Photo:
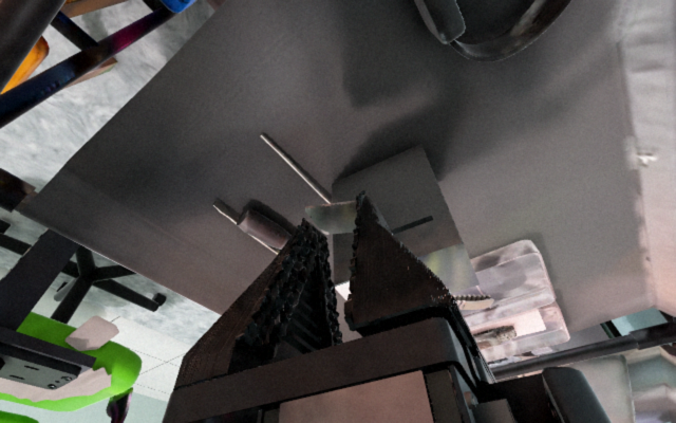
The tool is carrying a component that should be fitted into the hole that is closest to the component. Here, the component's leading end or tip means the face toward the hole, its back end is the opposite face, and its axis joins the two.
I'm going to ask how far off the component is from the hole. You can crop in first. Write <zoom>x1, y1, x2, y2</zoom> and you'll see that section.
<zoom>300, 150, 500, 350</zoom>
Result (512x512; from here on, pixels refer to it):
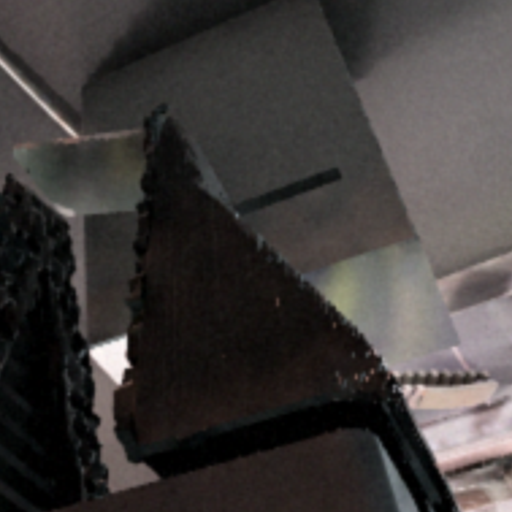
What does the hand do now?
Twist the component 20° anticlockwise, as seen from its back end. Move the component 21.9 mm to the right and 2.4 mm further from the camera. Then push it straight in.
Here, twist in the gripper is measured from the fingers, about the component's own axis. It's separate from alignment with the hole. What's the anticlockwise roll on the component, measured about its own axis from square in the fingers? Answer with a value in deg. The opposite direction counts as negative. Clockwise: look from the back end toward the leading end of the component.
-21
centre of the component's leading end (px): (129, 209)
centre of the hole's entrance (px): (262, 201)
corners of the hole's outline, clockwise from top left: (187, 222), (339, 165), (343, 178), (189, 234)
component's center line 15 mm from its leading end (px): (91, 156)
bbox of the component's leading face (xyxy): [62, 199, 204, 217]
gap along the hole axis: 19.1 mm
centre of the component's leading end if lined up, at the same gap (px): (226, 137)
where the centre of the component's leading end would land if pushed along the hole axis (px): (173, 268)
